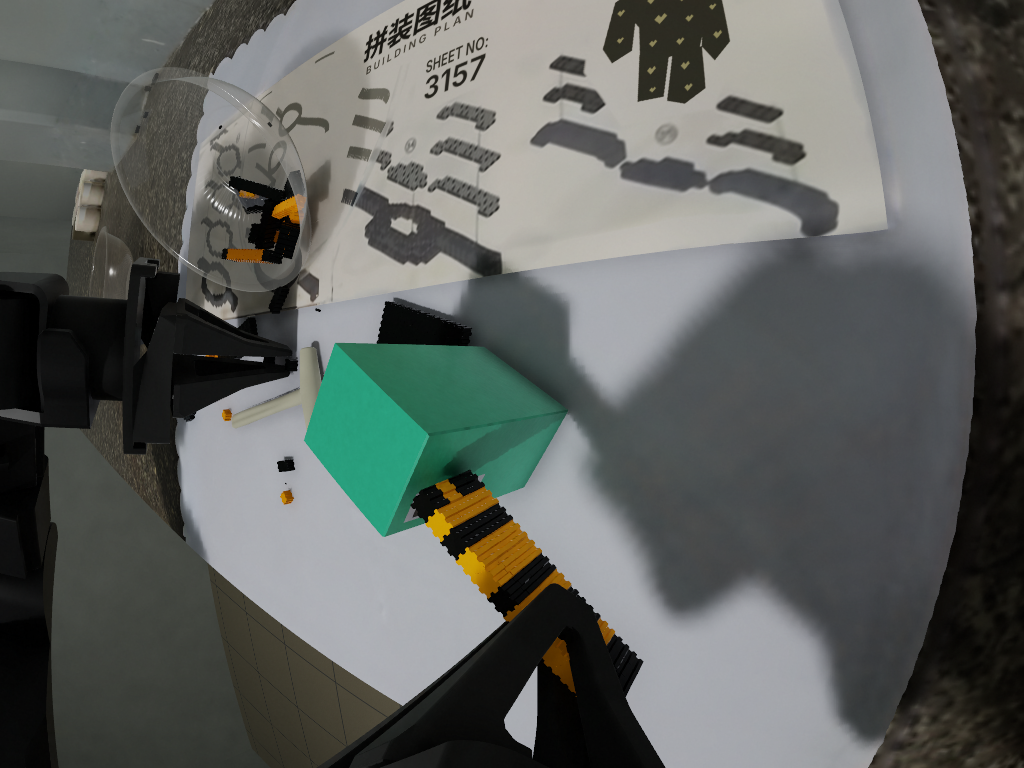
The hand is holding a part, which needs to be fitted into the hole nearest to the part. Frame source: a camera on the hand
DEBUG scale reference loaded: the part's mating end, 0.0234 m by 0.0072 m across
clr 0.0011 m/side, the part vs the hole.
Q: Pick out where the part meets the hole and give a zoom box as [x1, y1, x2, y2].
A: [370, 400, 620, 650]
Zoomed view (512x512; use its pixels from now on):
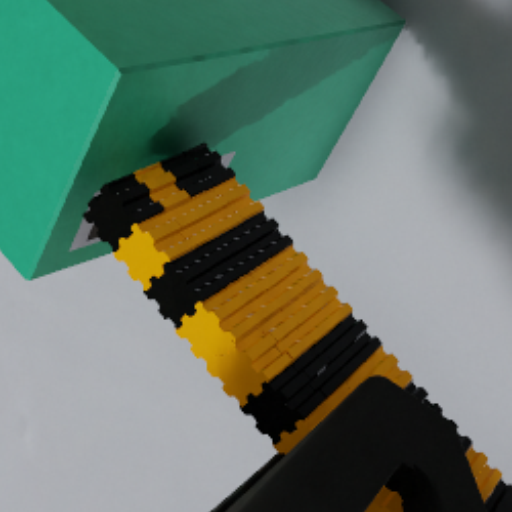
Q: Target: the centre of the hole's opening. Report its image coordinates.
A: [156, 199]
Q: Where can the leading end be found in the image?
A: [145, 175]
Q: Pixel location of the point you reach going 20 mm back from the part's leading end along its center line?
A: [238, 288]
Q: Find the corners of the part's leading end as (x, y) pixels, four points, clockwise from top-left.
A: [105, 181], [205, 140], [180, 169], [79, 212]
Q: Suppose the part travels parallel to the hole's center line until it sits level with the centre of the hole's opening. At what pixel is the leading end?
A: [134, 164]
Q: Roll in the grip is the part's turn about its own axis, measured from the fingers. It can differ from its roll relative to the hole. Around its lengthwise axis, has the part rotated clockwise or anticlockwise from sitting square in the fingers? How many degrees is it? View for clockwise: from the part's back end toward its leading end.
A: Clockwise, 1.5 degrees
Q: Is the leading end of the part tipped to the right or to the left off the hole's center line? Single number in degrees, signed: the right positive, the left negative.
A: 6.5
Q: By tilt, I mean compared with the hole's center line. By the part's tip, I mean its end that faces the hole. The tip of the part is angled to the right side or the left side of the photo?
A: It is angled to the right side.
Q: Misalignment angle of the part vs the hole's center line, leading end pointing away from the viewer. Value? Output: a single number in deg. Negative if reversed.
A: -12.7
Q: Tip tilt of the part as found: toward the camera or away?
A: As found, the tip is tilted 12.7° toward the camera.
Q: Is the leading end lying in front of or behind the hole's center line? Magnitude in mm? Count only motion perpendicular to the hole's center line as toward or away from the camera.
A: In front, 13.4 mm
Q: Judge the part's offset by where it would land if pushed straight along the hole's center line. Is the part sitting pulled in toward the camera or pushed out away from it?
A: Pulled in toward the camera, 13.4 mm.
